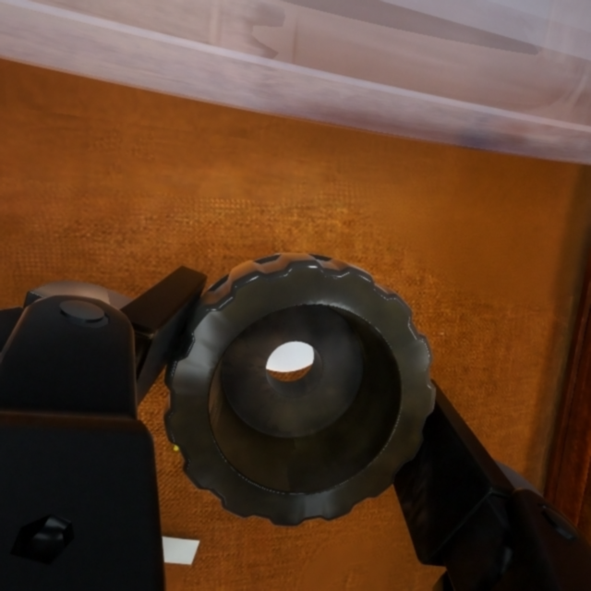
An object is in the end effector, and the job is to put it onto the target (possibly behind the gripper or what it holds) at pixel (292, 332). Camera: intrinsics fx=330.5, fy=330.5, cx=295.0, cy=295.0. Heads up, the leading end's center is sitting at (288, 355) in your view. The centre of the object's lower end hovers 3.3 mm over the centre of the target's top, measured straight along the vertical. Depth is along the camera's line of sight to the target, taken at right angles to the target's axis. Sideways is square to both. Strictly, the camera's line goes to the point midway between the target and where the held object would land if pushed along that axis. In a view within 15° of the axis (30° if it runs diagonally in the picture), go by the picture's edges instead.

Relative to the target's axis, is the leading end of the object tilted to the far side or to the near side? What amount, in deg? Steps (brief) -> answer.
Leading end at (288, 355)
30 mm back along its center line: (307, 399)
If it were straight, that would be at (309, 402)
The difference has a component of 3.0 px to the near side
At about 4.37 px/mm, that's 3.0 / 4.37 = 0.7 mm
Its back end leans asin(0.7 / 30) = 1° that way, so its leading end points to the far side
Answer: 1° to the far side

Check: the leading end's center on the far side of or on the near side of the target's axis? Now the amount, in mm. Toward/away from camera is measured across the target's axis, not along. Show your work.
Leading end at (288, 355), target at (292, 332)
Gap along the axis ≈ 3.3 mm
Pushed straight on, it lands at (286, 352)
Its miss has a component of 14.8 px to the far side
Scale that way ≈ 3.1 px/mm
Offset = 14.8 / 3.1 = 4.8 mm
Answer: 4.8 mm to the far side

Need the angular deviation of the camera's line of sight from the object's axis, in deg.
19

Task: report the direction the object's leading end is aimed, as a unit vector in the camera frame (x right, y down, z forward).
[-0.16, -0.12, 0.98]

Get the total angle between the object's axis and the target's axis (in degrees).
1
